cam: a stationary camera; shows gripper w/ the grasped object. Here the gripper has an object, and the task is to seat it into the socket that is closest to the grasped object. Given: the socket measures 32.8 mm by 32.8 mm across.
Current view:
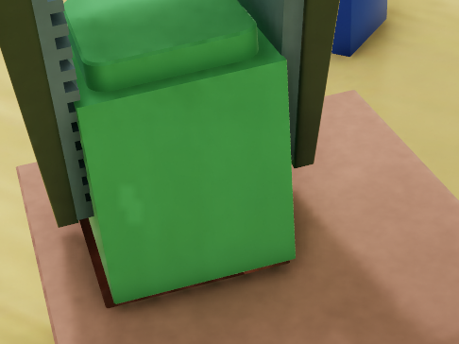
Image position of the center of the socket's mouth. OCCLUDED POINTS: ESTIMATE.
(173, 227)
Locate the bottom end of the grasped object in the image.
(181, 226)
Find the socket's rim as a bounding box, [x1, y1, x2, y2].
[72, 160, 290, 308]
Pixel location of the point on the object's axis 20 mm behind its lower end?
(169, 135)
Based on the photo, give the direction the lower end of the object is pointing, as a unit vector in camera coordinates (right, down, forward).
[0.14, 0.83, 0.54]
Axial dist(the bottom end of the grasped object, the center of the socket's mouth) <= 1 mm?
yes
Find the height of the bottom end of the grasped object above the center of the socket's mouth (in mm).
0.8
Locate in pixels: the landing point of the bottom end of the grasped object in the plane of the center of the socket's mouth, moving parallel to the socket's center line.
(182, 230)
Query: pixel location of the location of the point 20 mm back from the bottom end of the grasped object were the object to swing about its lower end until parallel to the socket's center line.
(172, 136)
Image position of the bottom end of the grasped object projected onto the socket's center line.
(173, 224)
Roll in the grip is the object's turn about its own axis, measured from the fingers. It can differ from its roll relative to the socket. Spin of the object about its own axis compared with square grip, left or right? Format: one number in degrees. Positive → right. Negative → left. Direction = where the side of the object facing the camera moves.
0
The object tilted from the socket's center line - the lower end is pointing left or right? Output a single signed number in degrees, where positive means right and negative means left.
1
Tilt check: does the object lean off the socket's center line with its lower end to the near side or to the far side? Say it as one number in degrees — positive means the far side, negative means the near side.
-1
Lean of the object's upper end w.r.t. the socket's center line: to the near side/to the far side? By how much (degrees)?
1° to the far side
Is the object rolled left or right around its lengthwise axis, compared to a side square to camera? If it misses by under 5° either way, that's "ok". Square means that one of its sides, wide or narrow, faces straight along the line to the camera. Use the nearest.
right
